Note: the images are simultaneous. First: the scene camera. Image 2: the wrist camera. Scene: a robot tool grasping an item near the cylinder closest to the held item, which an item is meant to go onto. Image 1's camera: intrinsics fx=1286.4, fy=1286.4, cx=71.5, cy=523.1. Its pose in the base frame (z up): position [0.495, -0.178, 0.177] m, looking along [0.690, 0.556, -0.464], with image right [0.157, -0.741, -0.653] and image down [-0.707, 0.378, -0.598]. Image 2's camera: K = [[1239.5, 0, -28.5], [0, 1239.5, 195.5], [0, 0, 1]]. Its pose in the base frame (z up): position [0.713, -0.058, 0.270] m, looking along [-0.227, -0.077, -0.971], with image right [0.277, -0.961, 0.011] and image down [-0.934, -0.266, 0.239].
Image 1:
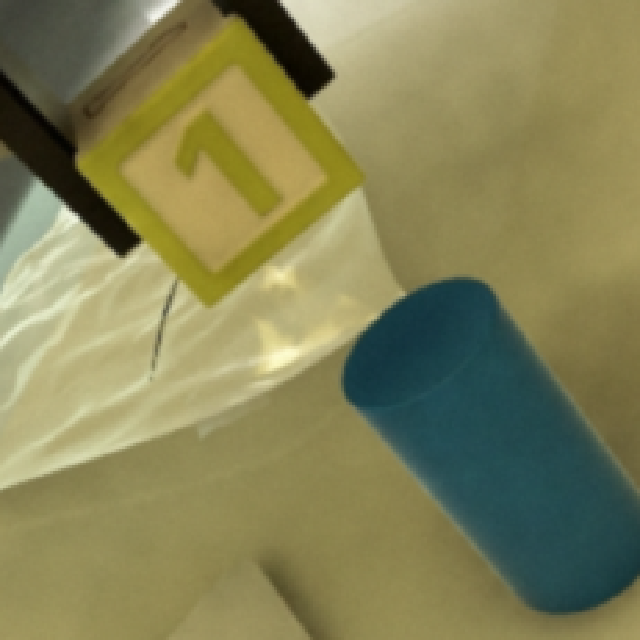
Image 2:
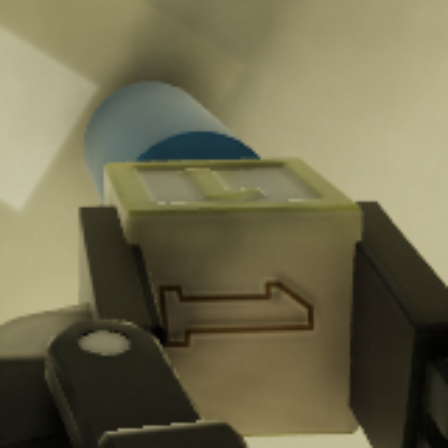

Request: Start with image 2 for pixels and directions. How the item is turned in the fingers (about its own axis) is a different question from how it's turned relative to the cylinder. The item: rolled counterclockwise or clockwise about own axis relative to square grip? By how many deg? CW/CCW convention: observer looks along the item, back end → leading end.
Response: counterclockwise, 1°
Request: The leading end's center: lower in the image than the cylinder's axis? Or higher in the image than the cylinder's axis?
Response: higher
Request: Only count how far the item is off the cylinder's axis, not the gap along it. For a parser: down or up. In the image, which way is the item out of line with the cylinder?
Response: up
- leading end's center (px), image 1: (266, 213)
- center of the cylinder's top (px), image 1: (414, 341)
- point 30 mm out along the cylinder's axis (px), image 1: (311, 211)
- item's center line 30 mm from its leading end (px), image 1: (142, 67)
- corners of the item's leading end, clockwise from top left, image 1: (180, 242), (319, 122), (370, 180), (209, 313)
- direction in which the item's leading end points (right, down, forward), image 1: [0.67, 0.60, 0.44]
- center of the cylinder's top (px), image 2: (197, 212)
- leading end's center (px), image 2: (203, 258)
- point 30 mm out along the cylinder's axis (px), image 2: (234, 261)
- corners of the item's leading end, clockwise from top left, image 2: (103, 162), (303, 152), (301, 352), (108, 361)
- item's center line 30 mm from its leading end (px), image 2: (246, 321)
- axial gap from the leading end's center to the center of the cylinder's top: 34 mm
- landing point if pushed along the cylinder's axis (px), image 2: (166, 203)
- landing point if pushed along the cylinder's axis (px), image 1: (384, 356)
